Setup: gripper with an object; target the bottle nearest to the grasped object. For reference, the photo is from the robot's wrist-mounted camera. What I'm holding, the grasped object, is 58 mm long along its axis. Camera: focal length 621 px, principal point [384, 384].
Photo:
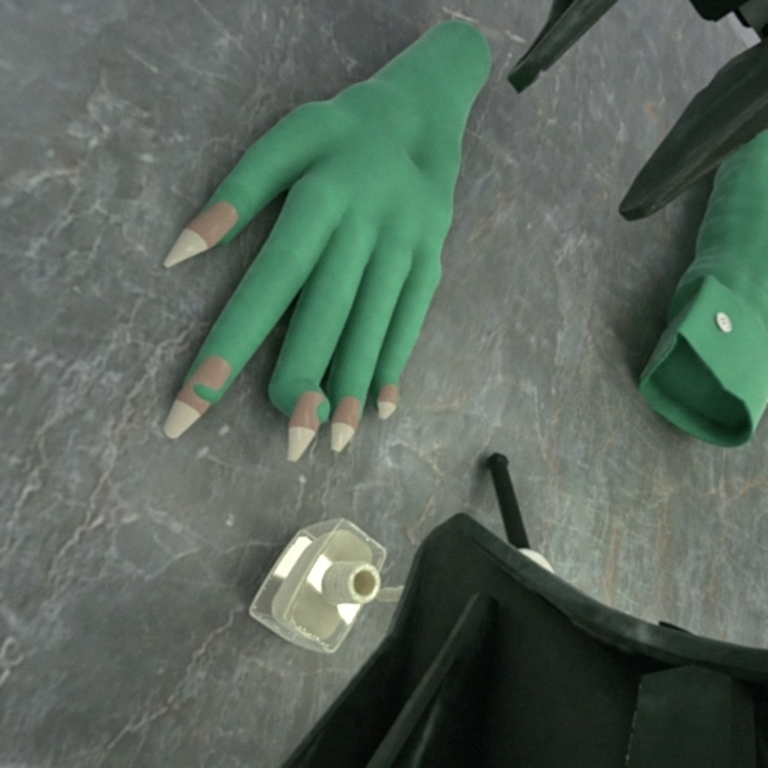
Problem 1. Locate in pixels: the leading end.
[379, 594]
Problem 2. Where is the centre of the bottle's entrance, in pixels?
[364, 582]
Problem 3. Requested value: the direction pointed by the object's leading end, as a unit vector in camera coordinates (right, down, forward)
[-0.51, 0.29, 0.81]
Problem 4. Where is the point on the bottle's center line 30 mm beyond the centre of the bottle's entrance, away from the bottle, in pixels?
[431, 581]
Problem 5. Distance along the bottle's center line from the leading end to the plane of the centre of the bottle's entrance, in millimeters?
7.2 mm
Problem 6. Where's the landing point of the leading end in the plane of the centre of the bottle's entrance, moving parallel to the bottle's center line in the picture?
[364, 594]
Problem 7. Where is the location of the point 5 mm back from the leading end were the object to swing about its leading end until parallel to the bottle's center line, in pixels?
[389, 594]
